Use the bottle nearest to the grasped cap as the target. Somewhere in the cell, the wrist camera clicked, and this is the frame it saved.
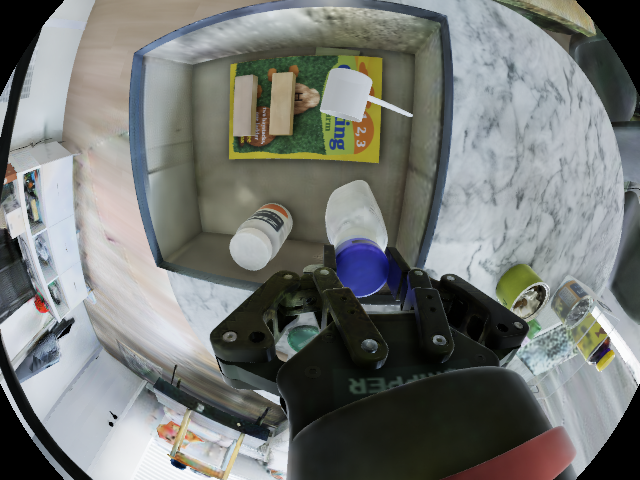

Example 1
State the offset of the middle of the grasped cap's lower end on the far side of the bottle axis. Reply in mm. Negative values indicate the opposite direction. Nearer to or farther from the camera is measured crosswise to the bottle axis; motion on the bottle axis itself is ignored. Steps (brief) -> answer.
Leading end at (357, 263), bottle at (356, 255)
Gap along the axis ≈ 16.3 mm
Pushed straight on, it lands at (357, 252)
Its miss has a component of 3.3 px towards the camera
Scale that way ≈ 1.12 px/mm
Offset = 3.3 / 1.12 = 2.9 mm
Final answer: -2.9

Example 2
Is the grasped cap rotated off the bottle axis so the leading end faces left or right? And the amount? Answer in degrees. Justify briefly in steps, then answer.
Leading end at (357, 263)
10 mm back along its center line: (359, 269)
If it were straight, that would be at (357, 270)
The difference has a component of 2.0 px right
At about 1.45 px/mm, that's 2.0 / 1.45 = 1.4 mm
Its tail end leans asin(1.4 / 10) = 8° that way, so its leading end points left
Final answer: 8° left

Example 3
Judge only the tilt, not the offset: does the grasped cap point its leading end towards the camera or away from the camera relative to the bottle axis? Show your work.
Leading end at (357, 263)
10 mm back along its center line: (359, 269)
If it were straight, that would be at (357, 270)
The difference has a component of 1.4 px towards the camera
At about 1.23 px/mm, that's 1.4 / 1.23 = 1.1 mm
Its tail end leans asin(1.1 / 10) = 6° that way, so its leading end points away from the camera
Final answer: Away
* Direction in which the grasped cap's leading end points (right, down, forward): [0.01, -0.32, 0.95]
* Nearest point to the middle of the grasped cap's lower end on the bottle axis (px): (356, 266)
